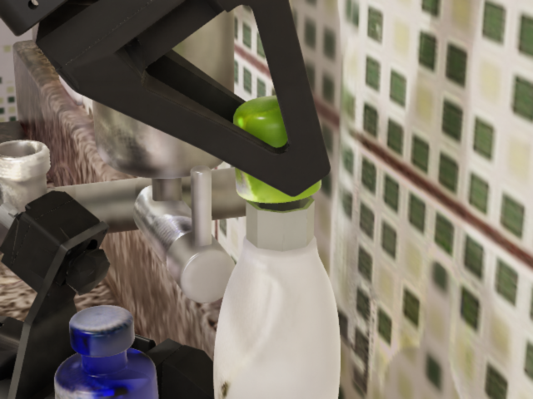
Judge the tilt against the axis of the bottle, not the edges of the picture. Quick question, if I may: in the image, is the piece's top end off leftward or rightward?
It is off 4° leftward.
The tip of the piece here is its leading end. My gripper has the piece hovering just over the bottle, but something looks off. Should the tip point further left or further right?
Further left.
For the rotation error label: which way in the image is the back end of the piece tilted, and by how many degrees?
Left, 4°
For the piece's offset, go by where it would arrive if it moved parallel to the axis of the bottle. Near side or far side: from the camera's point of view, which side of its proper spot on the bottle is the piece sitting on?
Far side
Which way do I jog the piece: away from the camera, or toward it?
toward
